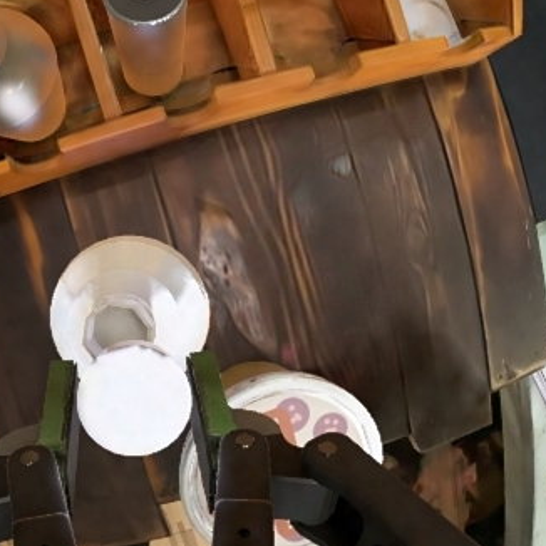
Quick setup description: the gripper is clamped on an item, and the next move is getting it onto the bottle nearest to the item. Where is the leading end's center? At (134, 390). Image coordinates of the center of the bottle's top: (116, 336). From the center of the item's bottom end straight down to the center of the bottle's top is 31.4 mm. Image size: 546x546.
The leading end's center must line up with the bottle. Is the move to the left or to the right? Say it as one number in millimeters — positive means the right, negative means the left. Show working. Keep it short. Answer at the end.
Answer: Leading end at (134, 390), bottle at (116, 336)
Gap along the axis ≈ 31.4 mm
Pushed straight on, it lands at (140, 368)
Its miss has a component of 23.4 px to the right
Scale that way ≈ 2.62 px/mm
Offset = 23.4 / 2.62 = 8.9 mm
Answer: -8.9
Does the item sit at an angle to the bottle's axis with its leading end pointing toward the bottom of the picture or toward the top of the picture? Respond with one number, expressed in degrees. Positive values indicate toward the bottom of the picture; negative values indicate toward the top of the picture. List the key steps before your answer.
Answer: Leading end at (134, 390)
20 mm back along its center line: (134, 402)
If it were straight, that would be at (129, 409)
The difference has a component of 6.7 px toward the top of the picture
At about 3.32 px/mm, that's 6.7 / 3.32 = 2.0 mm
Its tail end leans asin(2.0 / 20) = 6° that way, so its leading end points toward the bottom of the picture
Answer: +6
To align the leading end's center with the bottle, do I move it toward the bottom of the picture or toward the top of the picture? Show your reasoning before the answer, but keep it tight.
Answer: Leading end at (134, 390), bottle at (116, 336)
Gap along the axis ≈ 31.4 mm
Pushed straight on, it lands at (140, 368)
Its miss has a component of 31.7 px toward the bottom of the picture
Scale that way ≈ 2.56 px/mm
Offset = 31.7 / 2.56 = 12.4 mm
Answer: Up
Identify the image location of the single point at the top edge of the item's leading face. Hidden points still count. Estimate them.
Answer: (134, 339)
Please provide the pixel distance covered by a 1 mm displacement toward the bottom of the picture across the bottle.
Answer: 2.6
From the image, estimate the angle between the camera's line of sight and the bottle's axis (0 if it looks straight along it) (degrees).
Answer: 11°
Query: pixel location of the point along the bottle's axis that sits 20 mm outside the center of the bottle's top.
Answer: (110, 346)
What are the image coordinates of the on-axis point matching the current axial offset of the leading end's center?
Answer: (106, 352)
